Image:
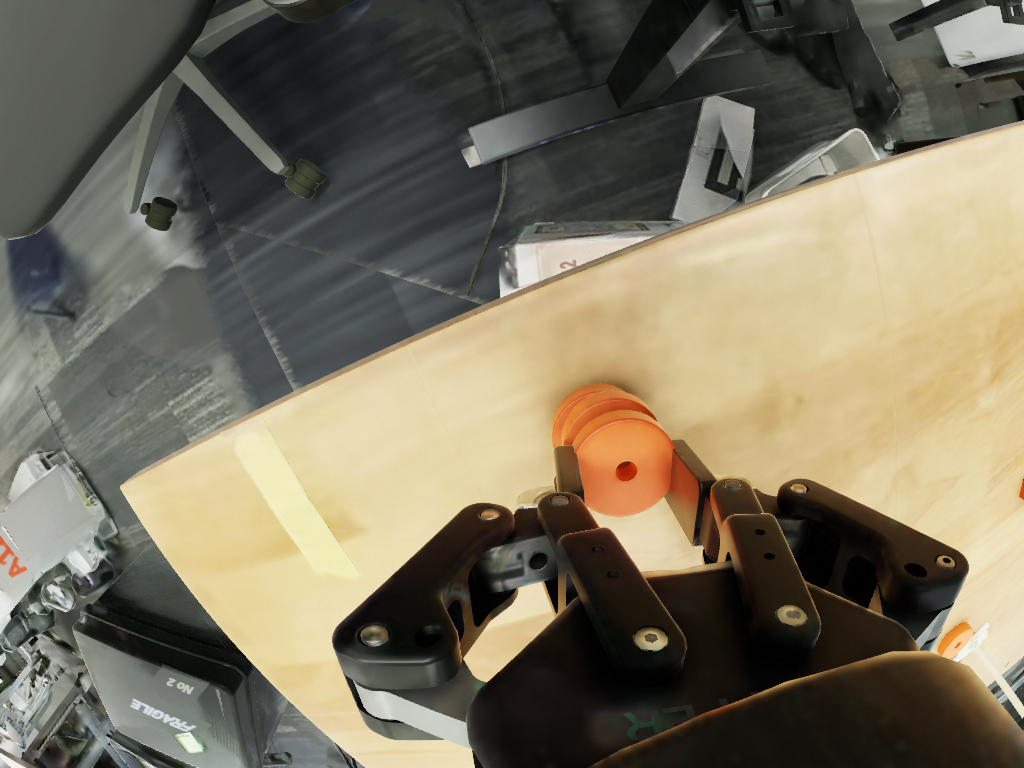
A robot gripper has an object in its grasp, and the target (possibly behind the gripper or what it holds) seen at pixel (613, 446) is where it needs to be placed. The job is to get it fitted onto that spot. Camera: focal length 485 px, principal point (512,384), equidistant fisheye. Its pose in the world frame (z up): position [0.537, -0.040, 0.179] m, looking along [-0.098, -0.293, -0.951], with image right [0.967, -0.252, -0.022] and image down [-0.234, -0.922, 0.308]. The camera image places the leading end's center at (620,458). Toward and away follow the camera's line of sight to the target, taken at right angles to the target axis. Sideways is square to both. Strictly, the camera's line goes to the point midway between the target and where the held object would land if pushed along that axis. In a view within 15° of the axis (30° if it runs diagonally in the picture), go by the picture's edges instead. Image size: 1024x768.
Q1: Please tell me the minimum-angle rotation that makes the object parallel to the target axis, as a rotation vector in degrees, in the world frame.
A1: [3, 0, 0]
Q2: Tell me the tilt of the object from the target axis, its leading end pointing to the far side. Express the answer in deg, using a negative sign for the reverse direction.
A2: 3
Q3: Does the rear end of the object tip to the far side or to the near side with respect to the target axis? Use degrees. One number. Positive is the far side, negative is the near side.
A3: -3
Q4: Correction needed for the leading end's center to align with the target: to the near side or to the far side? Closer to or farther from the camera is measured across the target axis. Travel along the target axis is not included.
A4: Near side
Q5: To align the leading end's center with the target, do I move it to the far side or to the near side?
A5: Near side
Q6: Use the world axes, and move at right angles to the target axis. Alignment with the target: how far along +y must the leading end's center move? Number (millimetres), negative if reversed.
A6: 2.0
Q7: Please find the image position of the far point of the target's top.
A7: (629,486)
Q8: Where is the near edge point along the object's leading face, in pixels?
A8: (602,413)
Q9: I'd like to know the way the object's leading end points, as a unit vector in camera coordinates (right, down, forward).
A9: [0.03, -0.26, 0.96]
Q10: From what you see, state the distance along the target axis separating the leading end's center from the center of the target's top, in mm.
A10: 6.1
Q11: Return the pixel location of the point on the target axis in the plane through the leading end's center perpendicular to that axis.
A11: (616,453)
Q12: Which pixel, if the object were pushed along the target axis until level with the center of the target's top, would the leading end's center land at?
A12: (617,450)
